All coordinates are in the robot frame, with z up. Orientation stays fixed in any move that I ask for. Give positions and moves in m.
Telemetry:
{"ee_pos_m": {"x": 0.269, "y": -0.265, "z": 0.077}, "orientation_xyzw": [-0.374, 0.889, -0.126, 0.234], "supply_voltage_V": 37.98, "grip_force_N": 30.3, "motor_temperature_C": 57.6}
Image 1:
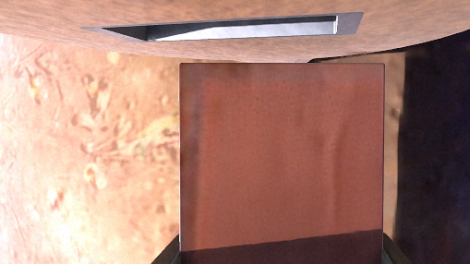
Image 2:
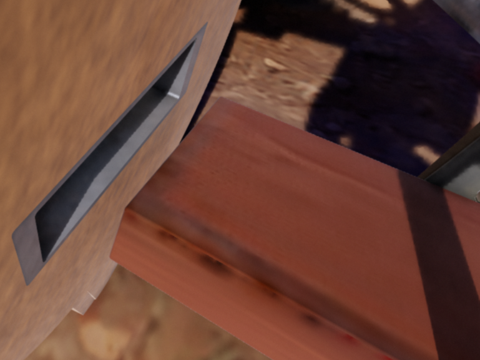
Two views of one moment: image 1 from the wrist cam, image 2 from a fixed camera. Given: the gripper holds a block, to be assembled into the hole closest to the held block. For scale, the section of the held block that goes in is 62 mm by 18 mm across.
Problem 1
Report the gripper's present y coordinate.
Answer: -0.265
